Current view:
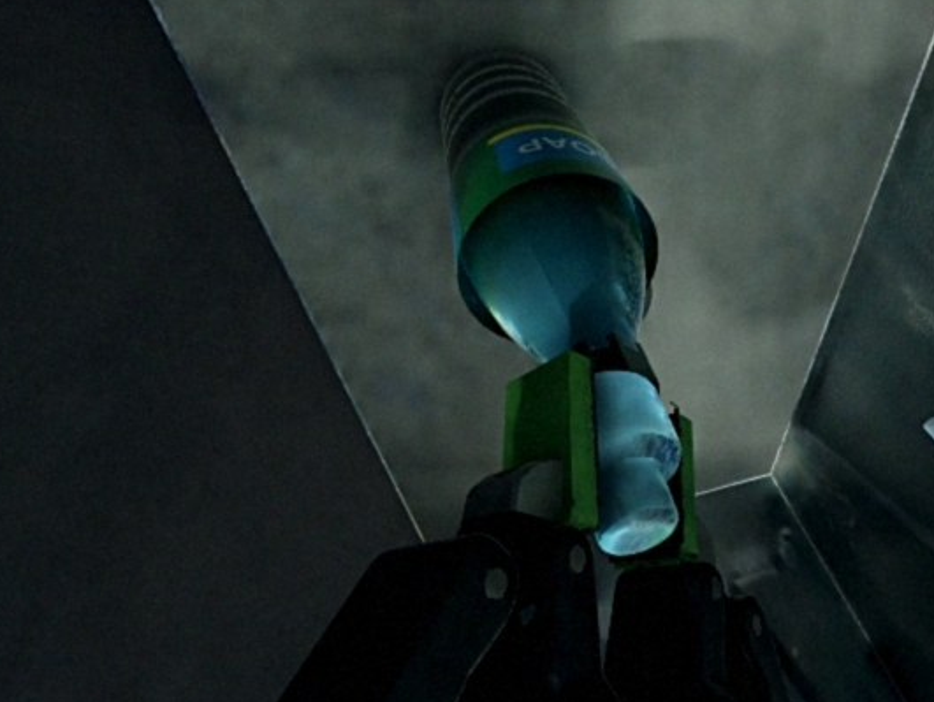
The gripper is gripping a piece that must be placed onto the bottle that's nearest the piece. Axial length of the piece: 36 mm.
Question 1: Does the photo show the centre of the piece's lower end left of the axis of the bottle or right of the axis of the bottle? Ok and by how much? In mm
5.3 mm left
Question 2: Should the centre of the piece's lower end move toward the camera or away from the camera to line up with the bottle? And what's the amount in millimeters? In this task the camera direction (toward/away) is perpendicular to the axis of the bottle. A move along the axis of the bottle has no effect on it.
6.7 mm away
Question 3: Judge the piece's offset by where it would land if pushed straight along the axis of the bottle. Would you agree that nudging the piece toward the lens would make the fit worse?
Yes
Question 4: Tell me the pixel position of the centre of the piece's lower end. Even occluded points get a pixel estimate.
(597, 413)
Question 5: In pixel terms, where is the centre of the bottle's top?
(615, 408)
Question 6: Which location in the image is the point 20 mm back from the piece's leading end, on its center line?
(619, 475)
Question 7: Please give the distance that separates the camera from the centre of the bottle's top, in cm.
15.0 cm
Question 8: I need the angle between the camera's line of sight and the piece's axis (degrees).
53
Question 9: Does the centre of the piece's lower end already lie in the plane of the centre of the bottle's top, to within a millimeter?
no
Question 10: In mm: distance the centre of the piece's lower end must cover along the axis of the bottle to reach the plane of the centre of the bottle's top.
4.4 mm
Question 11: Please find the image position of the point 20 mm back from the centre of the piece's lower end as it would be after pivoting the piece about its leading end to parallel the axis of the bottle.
(618, 475)
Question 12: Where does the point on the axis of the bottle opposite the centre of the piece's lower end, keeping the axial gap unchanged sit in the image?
(620, 420)
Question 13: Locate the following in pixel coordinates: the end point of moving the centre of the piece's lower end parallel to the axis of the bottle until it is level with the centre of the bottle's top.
(593, 401)
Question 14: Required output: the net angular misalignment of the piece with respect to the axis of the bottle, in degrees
1
